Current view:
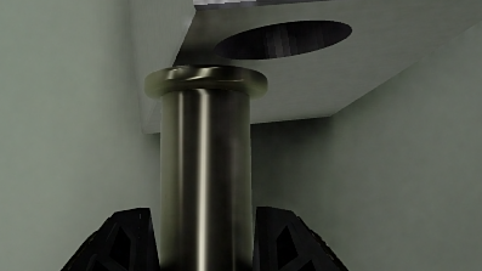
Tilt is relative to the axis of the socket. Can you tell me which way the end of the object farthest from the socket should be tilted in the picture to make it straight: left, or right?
Right

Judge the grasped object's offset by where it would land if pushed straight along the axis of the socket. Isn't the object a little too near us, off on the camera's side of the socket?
No

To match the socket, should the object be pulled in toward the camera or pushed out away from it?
Pulled in

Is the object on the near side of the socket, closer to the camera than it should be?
No

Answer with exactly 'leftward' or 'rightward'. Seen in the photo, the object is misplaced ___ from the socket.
leftward

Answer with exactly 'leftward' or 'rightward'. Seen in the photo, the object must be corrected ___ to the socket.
rightward

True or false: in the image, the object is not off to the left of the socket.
False
